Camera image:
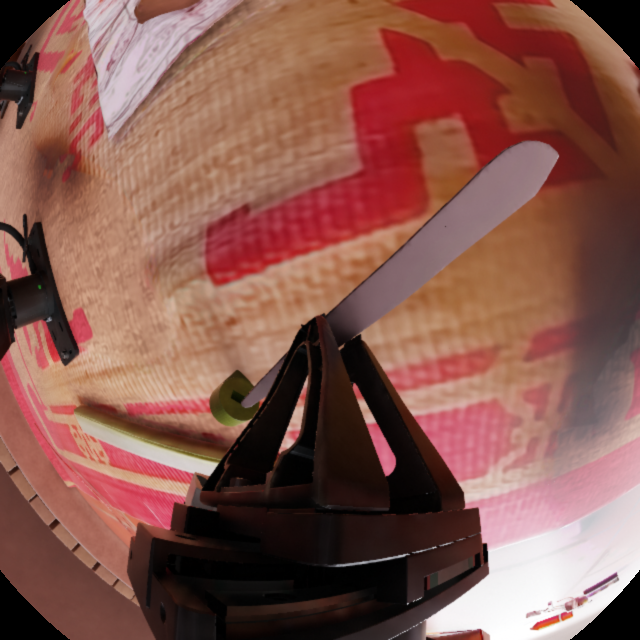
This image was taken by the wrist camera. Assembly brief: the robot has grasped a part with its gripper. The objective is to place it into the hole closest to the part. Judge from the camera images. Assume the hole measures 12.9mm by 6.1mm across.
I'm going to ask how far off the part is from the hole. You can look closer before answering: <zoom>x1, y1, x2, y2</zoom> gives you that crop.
<zoom>200, 370, 300, 470</zoom>
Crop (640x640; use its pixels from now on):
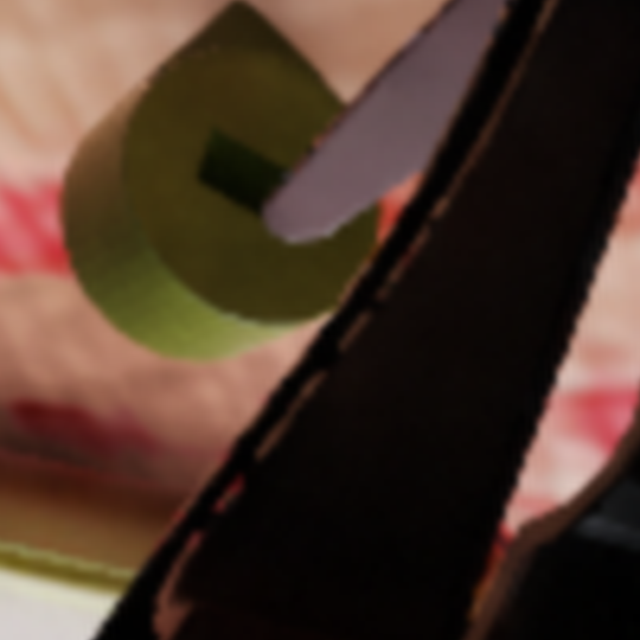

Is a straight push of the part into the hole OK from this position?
Not yet. Swing the part's back end 5 degrees down in the image and 3 degrees closer to the camera, pivoting on its leading end. Turn it 6 degrees clockwise, as seen from its back end. Shift the part 4.8 mm up in the image and 2.3 mm farther from the camera. Then slide it straight in.
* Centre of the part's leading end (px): (277, 231)
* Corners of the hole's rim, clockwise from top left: (212, 126), (322, 190), (304, 241), (192, 178)
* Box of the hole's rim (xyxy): [192, 126, 322, 241]
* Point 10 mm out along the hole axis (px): (307, 154)
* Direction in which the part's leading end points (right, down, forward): [-0.64, 0.57, 0.52]
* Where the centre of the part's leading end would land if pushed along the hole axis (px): (267, 237)
